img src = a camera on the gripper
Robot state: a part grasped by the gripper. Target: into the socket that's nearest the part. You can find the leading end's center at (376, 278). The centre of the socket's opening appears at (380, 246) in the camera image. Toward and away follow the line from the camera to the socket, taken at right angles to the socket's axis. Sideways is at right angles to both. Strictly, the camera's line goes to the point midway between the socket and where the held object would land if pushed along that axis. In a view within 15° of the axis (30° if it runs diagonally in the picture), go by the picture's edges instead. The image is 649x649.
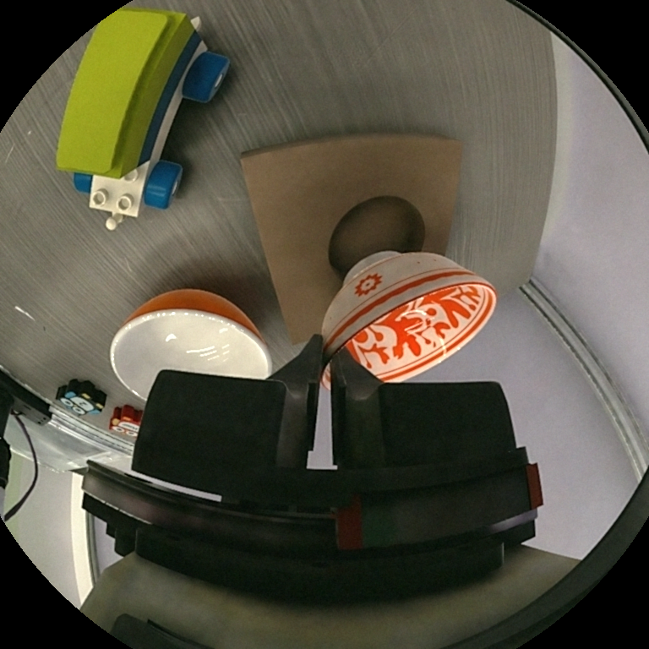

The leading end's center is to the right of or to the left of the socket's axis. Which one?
Left

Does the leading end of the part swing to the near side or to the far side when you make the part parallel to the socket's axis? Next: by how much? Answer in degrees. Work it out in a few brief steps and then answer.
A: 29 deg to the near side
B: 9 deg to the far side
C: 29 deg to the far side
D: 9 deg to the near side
If it were straight, the part would be seen about 45° from end-on
It's seen about 54° from end-on
Its rear end leans 54 - 45 = 9° to the far side, so its leading end points to the near side
Final answer: B

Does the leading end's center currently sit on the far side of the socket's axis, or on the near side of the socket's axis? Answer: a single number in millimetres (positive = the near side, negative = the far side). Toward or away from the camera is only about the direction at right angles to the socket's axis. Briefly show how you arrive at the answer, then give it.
Leading end at (376, 278), socket at (380, 246)
Gap along the axis ≈ 6.3 mm
Pushed straight in, it lands at (372, 273)
Its miss has a component of 17.2 px to the far side
Scale that way ≈ 1.09 px/mm
Offset = 17.2 / 1.09 = 15.8 mm
Final answer: -15.8
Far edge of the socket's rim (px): (400, 275)
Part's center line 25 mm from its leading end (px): (391, 305)
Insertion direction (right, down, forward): [-0.26, -0.70, 0.66]
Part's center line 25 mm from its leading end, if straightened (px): (392, 301)
